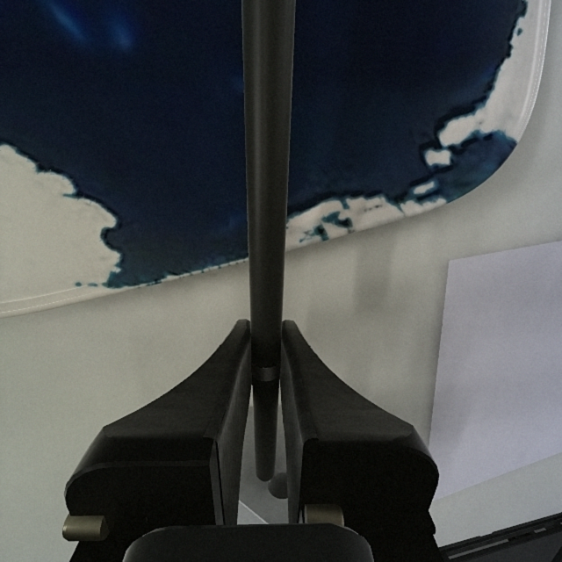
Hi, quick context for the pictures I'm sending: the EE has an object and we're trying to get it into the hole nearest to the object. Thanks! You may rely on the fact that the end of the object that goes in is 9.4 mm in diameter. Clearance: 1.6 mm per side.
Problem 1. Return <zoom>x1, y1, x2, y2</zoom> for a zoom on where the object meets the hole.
<zoom>210, 400, 320, 510</zoom>
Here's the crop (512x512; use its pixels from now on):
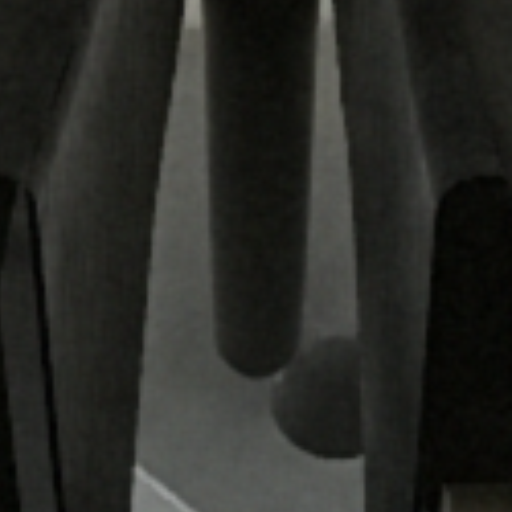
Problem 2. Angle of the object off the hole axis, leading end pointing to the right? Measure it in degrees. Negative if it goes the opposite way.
0
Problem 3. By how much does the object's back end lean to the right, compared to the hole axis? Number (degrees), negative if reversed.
0
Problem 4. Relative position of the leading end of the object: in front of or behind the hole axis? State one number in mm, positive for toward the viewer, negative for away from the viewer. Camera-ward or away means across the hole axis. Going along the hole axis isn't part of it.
-1.3
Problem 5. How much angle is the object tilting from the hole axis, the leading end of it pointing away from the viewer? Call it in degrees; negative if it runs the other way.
0
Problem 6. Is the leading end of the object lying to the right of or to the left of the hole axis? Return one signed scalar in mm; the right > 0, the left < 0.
-7.2
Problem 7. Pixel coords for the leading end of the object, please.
[258, 358]
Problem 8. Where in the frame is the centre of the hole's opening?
[336, 387]
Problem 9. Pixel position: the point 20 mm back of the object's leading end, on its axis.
[259, 200]
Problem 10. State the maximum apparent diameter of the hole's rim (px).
140
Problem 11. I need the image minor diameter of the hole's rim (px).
137
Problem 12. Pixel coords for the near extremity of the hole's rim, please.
[336, 460]
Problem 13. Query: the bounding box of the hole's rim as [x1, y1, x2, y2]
[267, 321, 405, 460]
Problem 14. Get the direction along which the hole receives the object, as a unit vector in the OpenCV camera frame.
[-0.02, 0.92, 0.39]
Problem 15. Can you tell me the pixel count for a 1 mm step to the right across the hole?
11.0
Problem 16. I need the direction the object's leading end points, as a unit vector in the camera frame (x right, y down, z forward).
[-0.02, 0.92, 0.38]
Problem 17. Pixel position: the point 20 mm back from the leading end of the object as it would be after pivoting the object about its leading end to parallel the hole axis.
[258, 201]
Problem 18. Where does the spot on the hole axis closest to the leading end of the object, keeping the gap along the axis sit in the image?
[336, 373]
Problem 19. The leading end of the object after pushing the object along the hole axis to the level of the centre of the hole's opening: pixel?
[258, 372]
